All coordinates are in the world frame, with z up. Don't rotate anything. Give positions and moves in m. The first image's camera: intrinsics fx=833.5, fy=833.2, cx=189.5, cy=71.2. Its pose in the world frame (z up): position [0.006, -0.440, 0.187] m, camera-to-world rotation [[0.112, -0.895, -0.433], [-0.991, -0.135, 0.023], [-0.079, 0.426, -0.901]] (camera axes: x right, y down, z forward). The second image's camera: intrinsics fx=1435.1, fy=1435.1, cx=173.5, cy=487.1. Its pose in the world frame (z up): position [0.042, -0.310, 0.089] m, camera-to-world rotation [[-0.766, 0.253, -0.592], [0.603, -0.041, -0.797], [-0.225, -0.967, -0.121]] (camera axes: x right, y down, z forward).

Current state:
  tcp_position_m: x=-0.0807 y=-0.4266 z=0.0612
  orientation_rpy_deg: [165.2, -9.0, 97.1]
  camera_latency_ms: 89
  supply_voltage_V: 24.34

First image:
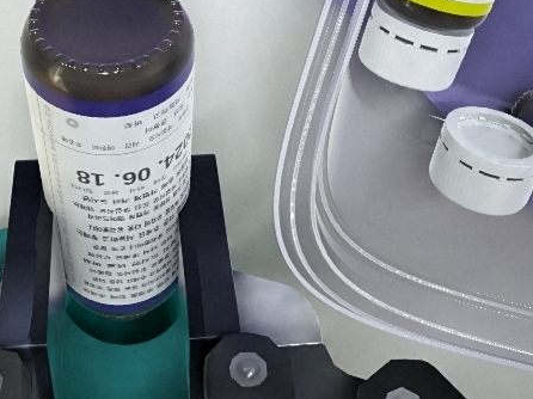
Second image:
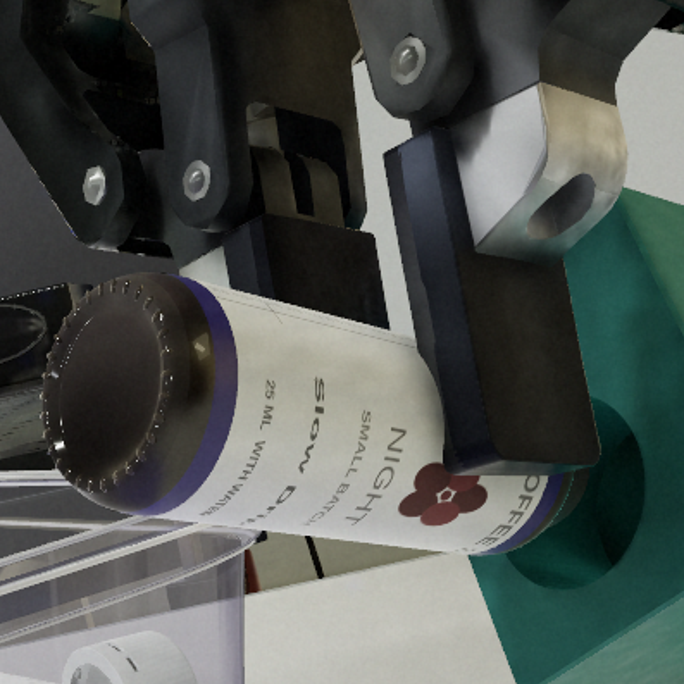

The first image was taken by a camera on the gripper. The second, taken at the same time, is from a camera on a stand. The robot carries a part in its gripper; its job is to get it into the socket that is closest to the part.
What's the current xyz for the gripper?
x=-0.0807 y=-0.4266 z=0.0612
